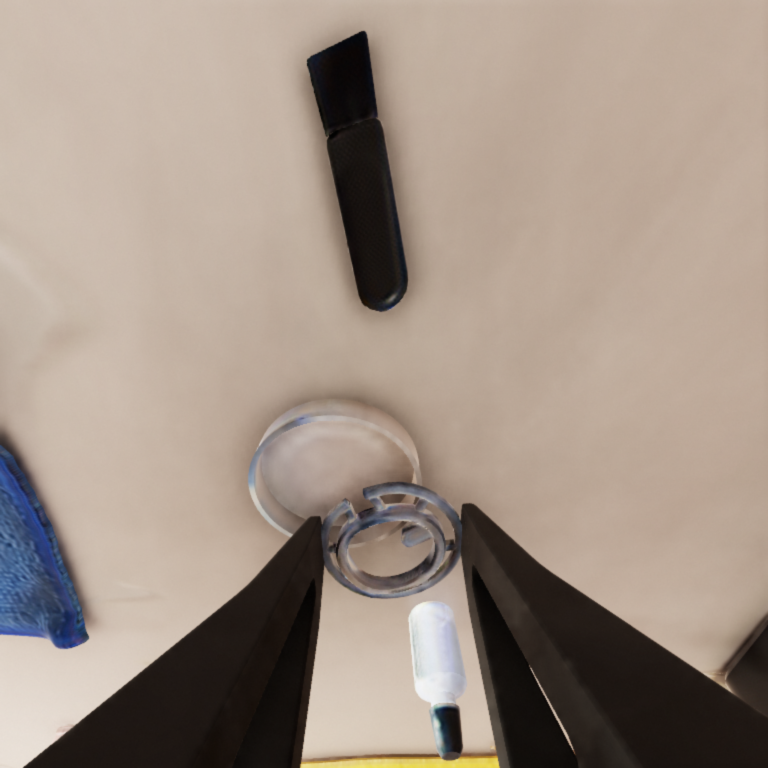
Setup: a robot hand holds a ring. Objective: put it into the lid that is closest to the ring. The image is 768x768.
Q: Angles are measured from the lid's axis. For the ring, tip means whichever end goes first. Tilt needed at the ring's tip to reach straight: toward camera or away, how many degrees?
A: Toward, 4°

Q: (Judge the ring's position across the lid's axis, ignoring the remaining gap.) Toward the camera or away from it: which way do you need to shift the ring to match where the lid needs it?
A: Toward

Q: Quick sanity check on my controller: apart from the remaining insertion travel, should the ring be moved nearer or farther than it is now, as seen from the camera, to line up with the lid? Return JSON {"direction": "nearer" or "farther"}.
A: {"direction": "nearer"}

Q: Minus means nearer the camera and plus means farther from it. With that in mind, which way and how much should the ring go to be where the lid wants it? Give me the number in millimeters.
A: -9.5 mm

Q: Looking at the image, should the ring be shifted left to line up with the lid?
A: Yes

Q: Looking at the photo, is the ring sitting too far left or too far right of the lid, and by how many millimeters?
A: Too far right, 15.2 mm

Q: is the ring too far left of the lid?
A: no
